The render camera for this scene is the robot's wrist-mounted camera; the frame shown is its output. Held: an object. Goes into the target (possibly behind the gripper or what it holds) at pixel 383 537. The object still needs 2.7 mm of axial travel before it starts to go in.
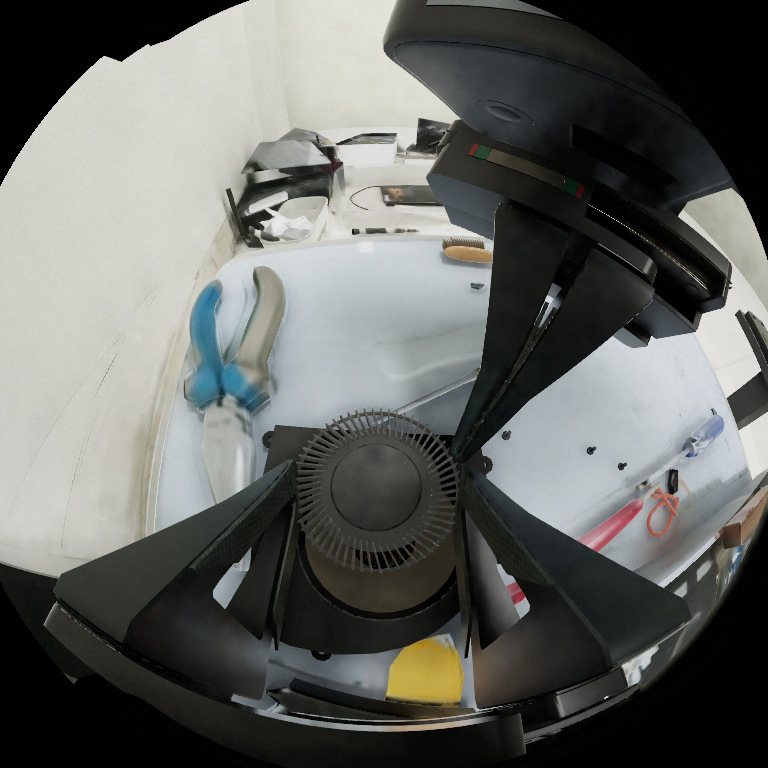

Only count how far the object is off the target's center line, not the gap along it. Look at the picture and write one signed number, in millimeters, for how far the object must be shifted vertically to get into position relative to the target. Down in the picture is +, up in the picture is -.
+17.5 mm
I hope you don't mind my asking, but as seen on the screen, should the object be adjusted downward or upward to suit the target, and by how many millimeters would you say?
Downward, 17.5 mm
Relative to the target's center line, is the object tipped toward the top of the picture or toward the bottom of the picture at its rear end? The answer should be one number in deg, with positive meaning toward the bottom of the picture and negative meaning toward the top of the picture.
0
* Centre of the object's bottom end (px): (376, 488)
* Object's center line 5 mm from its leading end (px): (376, 486)
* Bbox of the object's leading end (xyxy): [294, 412, 459, 572]
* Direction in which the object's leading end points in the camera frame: [-0.01, 0.50, 0.87]
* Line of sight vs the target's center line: 0°
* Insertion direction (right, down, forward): [-0.01, 0.50, 0.87]
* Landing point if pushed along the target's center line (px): (376, 489)
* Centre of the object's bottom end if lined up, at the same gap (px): (383, 537)
